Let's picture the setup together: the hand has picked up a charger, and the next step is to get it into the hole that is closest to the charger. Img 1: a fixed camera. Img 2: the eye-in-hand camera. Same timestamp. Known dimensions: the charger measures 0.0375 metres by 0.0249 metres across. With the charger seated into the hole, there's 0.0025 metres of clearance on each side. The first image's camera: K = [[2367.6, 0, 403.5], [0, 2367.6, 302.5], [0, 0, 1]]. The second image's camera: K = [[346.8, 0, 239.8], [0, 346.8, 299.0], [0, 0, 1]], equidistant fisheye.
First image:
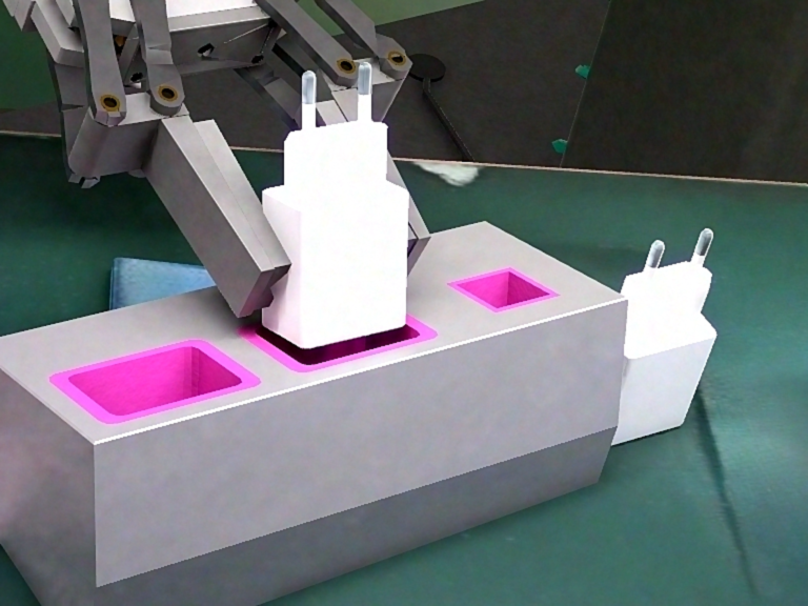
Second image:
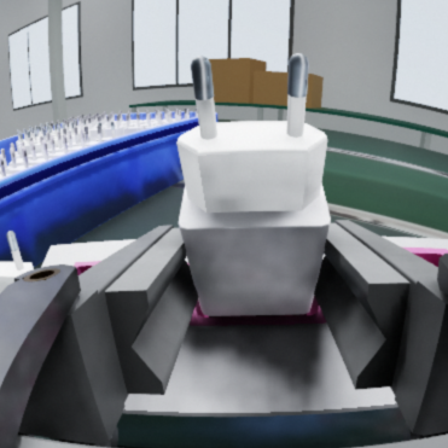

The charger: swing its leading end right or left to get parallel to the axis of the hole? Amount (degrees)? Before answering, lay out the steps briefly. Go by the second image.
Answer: Leading end at [255, 285]
50 mm back along its center line: [253, 169]
If it were straight, that would be at [257, 163]
The difference has a component of 4.2 px left
At about 4.05 px/mm, that's 4.2 / 4.05 = 1.0 mm
Its back end leans asin(1.0 / 50) = 1° that way, so its leading end points right
Answer: 1 degree left
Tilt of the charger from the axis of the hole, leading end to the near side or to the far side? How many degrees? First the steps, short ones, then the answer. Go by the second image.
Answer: If it were straight, the charger would be seen about 38° from end-on
It's seen about 35° from end-on
Its back end leans 38 - 35 = 3° to the near side, so its leading end points to the far side
Answer: 3 degrees to the far side
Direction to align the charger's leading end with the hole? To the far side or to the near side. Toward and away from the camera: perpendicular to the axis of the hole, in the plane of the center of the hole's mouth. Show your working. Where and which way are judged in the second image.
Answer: The second image: leading end at [255, 285], hole at [256, 281]
The first image: leading end at [333, 325], hole at [337, 332]
Let g be the gap along the axis, d the offset away from the second image's camera, and s the offset to the right in the second image
s ≈ -0.3 mm
In the second image it looks -1.5 mm out along the axis: 0.62 g + 0.78 d = -1.5
In the first image it looks 2.0 mm out along the axis: 0.91 g - 0.36 d - 0.22 s = 2.0
Solving: g = 1.0 mm, d = -2.7 mm
Answer: far side
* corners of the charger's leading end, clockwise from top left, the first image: [258, 324], [362, 301], [408, 326], [303, 351]
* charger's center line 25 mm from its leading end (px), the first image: [334, 247]
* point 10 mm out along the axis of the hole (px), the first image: [338, 302]
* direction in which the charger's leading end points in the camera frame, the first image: [-0.02, 0.94, 0.35]
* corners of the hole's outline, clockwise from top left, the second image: [200, 253], [309, 251], [319, 315], [195, 317]
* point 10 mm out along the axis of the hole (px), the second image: [256, 263]
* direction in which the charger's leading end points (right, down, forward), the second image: [0.05, 0.54, 0.84]
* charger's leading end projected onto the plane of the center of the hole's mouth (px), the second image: [255, 287]
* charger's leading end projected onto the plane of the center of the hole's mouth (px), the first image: [333, 329]
